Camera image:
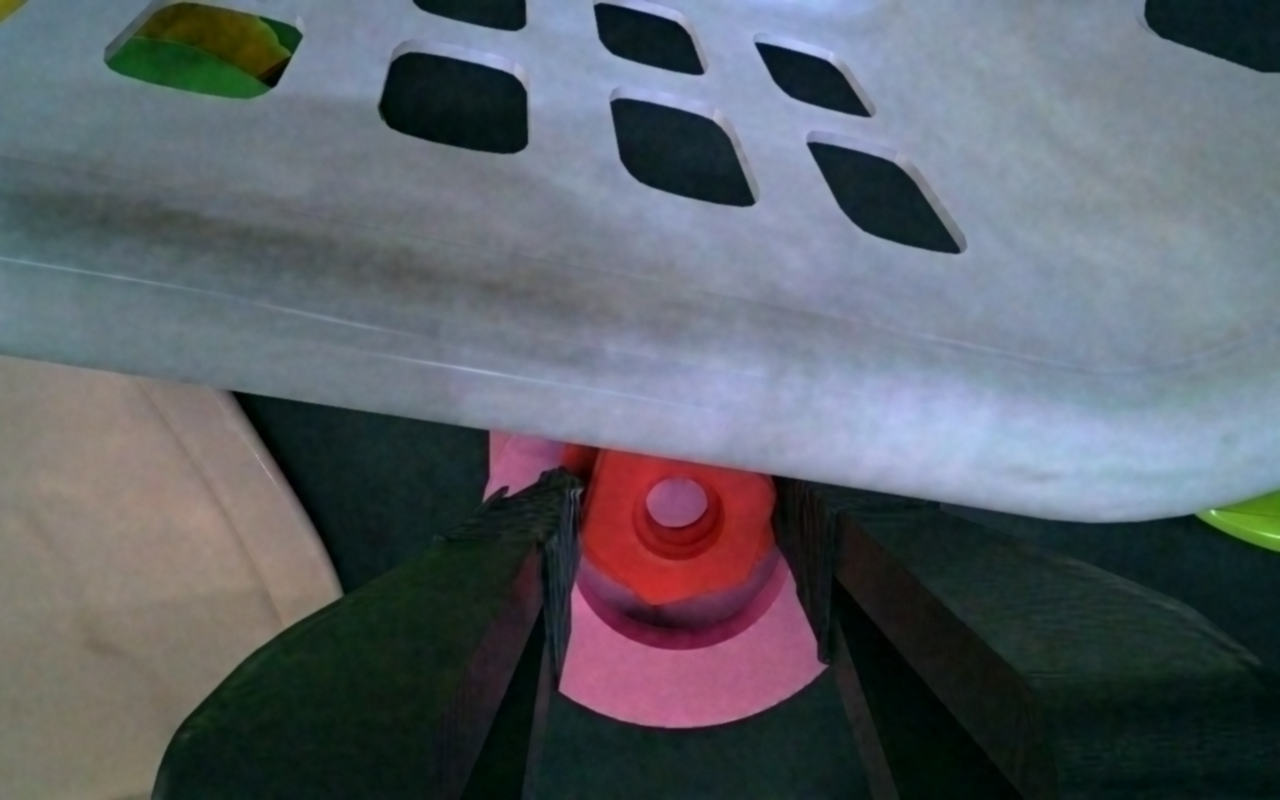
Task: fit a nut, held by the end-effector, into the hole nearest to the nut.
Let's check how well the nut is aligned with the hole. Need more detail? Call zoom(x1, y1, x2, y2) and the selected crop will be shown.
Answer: zoom(230, 30, 960, 760)
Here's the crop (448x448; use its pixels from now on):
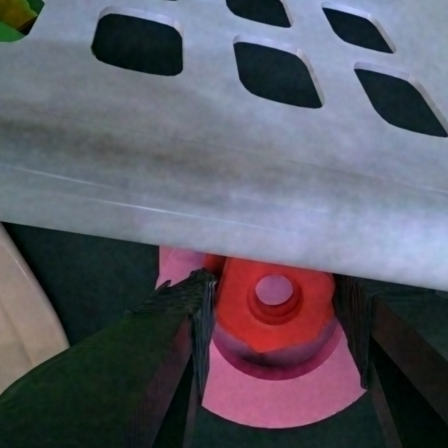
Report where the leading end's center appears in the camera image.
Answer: (272, 279)
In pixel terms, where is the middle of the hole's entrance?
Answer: (276, 318)
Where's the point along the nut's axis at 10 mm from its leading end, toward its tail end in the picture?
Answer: (274, 294)
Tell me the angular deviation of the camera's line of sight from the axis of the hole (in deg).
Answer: 22.0
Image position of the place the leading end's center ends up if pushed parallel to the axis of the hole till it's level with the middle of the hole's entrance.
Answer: (271, 269)
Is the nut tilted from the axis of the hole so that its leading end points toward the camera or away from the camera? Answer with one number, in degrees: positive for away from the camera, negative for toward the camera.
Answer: -1.5
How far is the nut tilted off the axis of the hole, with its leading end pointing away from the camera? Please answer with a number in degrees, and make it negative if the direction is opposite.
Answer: -1.5
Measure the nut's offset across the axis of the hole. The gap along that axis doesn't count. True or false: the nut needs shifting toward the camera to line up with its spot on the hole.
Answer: False
